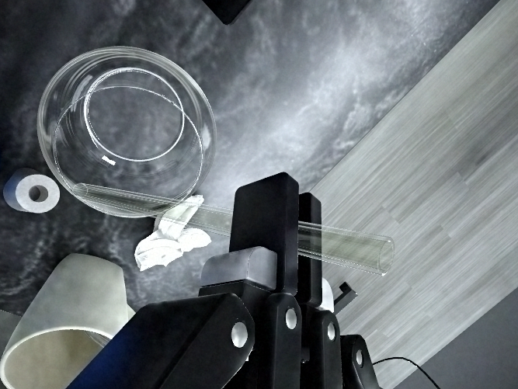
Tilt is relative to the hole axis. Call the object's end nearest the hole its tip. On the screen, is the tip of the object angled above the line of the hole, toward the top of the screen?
Yes
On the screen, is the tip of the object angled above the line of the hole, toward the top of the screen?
Yes
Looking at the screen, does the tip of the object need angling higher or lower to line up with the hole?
Lower
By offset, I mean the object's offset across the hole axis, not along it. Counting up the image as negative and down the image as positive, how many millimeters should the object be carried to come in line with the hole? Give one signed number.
+3 mm
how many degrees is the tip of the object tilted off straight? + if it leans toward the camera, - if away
-3°
